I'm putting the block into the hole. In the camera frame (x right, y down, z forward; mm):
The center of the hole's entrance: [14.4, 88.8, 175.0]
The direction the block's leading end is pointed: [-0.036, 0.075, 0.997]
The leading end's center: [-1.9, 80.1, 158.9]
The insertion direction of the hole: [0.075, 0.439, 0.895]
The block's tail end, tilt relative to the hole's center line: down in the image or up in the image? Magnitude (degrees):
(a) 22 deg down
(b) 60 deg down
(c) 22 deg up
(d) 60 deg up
a

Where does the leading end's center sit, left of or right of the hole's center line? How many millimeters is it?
left, 15.0 mm

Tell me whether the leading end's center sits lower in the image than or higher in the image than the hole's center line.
higher

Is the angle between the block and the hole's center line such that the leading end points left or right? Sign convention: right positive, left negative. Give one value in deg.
-6
